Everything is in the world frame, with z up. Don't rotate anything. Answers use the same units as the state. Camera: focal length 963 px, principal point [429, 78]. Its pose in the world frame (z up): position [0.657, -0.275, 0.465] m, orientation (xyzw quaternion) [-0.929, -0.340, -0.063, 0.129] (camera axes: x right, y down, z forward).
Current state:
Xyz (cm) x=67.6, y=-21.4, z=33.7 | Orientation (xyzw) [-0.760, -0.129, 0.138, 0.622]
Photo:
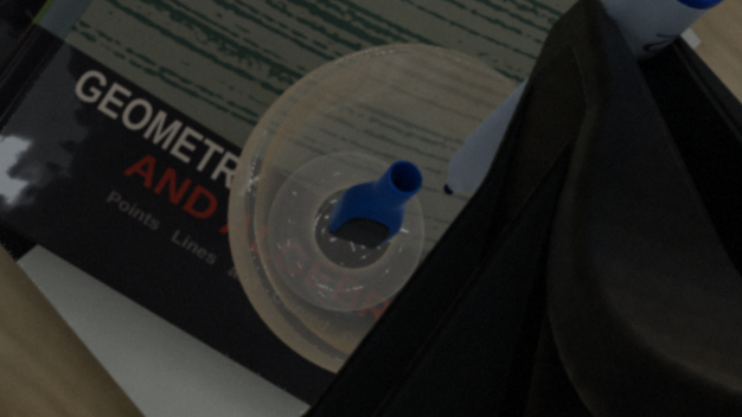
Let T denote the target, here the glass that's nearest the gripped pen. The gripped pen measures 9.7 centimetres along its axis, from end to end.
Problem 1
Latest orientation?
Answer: [-0.760, -0.129, 0.138, 0.622]
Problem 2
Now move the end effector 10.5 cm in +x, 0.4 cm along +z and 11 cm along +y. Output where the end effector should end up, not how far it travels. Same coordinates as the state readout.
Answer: x=78.1, y=-10.4, z=34.1
